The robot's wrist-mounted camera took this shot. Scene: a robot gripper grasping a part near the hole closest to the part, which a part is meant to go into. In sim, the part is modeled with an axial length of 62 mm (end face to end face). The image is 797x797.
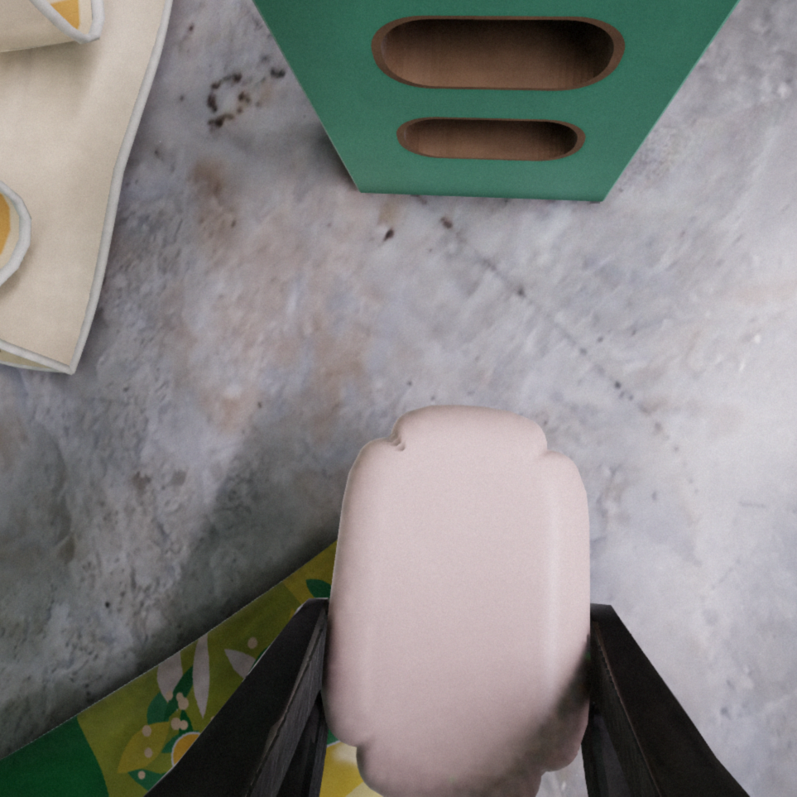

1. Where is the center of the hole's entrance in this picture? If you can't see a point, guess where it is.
[494, 56]

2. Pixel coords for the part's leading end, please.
[469, 408]

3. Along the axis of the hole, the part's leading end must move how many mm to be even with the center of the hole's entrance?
65.5 mm

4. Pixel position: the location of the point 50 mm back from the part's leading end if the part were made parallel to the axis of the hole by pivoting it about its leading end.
[450, 685]

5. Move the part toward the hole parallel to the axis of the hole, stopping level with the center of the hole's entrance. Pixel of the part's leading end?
[492, 57]

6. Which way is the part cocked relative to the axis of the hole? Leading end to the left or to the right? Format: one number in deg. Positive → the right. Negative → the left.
-0.3

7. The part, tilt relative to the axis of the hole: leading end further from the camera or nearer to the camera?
Further

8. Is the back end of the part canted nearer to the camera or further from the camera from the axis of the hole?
Nearer

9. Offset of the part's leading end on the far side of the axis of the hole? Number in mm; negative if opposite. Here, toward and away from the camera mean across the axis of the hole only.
0.3

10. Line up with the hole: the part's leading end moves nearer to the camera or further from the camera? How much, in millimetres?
Nearer, 0.3 mm

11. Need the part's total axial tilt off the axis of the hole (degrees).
17.8 deg
